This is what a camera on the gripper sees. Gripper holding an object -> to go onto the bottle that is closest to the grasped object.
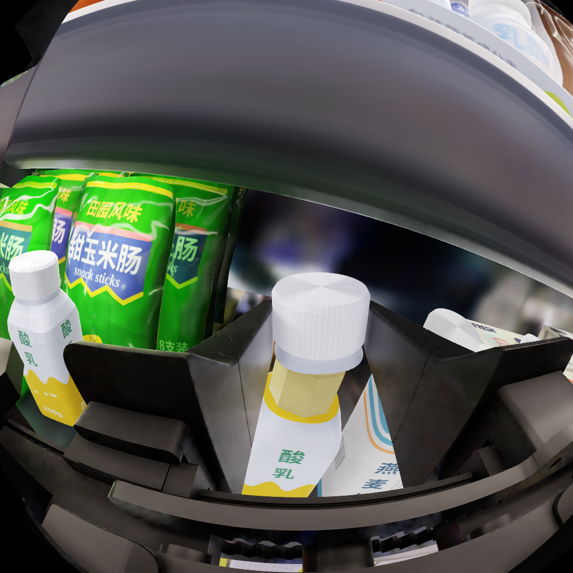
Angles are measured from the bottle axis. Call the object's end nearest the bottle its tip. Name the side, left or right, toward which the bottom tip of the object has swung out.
right
